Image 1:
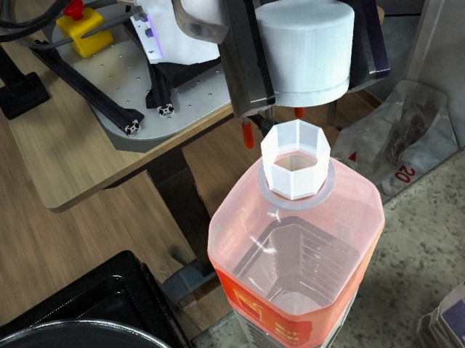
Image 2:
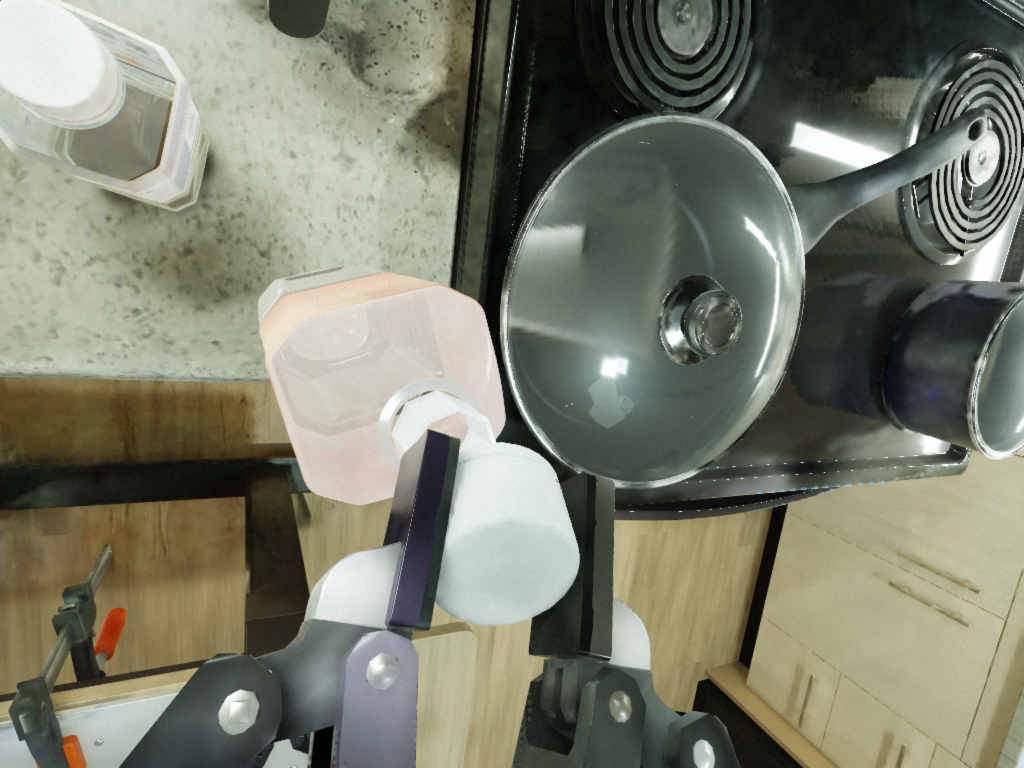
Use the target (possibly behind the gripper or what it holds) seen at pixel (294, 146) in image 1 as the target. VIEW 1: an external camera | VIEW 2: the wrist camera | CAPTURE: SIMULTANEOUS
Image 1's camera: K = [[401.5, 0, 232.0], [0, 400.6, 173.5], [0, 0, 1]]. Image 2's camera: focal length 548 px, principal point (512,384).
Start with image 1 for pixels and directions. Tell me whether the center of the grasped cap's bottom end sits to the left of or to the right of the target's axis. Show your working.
Leading end at (298,85), target at (294,146)
Gap along the axis ≈ 30.8 mm
Pushed straight on, it lands at (298,142)
Its miss has a component of 3.3 px to the right
Scale that way ≈ 2.62 px/mm
Offset = 3.3 / 2.62 = 1.3 mm
So: right
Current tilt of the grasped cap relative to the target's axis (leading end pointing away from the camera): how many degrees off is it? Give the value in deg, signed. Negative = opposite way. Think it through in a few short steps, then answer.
Leading end at (298,85)
20 mm back along its center line: (299,21)
If it were straight, that would be at (298,33)
The difference has a component of 15.7 px further from the camera
At about 2.23 px/mm, that's 15.7 / 2.23 = 7.0 mm
Its rear end leans asin(7.0 / 20) = 20° that way, so its leading end points nearer to the camera
So: -20
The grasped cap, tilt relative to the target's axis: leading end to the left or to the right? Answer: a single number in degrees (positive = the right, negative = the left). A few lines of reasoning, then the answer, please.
Leading end at (298,85)
20 mm back along its center line: (299,21)
If it were straight, that would be at (298,33)
The difference has a component of 1.5 px to the right
At about 3.52 px/mm, that's 1.5 / 3.52 = 0.4 mm
Its rear end leans asin(0.4 / 20) = 1° that way, so its leading end points to the left
So: -1
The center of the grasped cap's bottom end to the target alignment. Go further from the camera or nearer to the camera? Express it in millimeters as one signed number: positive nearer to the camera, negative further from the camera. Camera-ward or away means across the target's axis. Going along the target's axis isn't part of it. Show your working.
Image 1: leading end at (298,85), target at (294,146)
Image 2: leading end at (491,498), target at (455,452)
Let g be the gap along the axis, d the offset away from image 1's camera, and s the offset to the right in image 1
s ≈ 1.2 mm
In image 1 it looks 19.7 mm out along the axis: 0.6 g + 0.8 d - 0.01 s = 19.7
In image 2 it looks -1.7 mm across the axis (right is positive): -1.0 d - 0.09 s = -1.7
Solving: g = 30.7 mm, d = 1.6 mm
So: 1.6
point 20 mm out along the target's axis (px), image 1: (294,111)
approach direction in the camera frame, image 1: [0.13, 0.54, 0.83]
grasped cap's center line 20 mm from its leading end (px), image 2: (503,563)
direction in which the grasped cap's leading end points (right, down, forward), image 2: [-0.15, -0.46, 0.87]
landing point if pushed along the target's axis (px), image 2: (449,453)
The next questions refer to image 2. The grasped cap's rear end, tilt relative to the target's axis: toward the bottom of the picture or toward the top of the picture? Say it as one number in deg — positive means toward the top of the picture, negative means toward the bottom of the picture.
-13
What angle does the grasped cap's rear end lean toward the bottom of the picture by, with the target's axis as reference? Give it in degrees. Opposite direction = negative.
13
